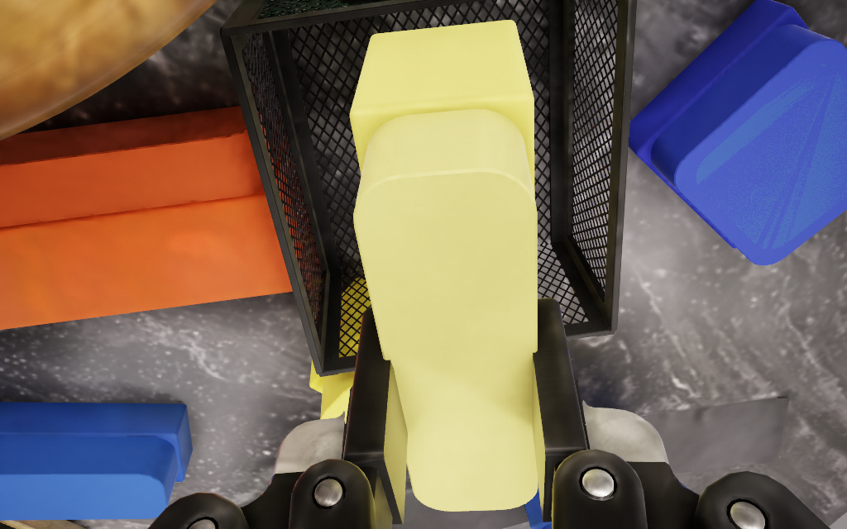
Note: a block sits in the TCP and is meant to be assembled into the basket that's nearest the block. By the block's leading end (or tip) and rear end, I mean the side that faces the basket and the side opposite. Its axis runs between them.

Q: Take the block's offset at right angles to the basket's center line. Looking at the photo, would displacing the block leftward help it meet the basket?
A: Yes
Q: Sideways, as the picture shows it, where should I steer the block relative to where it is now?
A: Further left
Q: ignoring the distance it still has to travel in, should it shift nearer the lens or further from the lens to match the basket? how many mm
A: further from the lens, 4.7 mm
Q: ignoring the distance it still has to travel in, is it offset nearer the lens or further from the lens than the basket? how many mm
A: nearer the lens, 4.7 mm
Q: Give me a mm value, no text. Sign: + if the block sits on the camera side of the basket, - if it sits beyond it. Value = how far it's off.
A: 4.7
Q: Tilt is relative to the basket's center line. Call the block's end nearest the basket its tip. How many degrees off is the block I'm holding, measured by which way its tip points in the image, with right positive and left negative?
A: 8°
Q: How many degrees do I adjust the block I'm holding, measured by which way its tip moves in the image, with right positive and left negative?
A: -8°
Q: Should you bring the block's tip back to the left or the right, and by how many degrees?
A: The left, 8°
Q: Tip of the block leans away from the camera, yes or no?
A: No
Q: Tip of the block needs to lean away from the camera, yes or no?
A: Yes
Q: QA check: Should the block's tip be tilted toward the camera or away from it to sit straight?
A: The tip should be tilted 5° away from the camera.
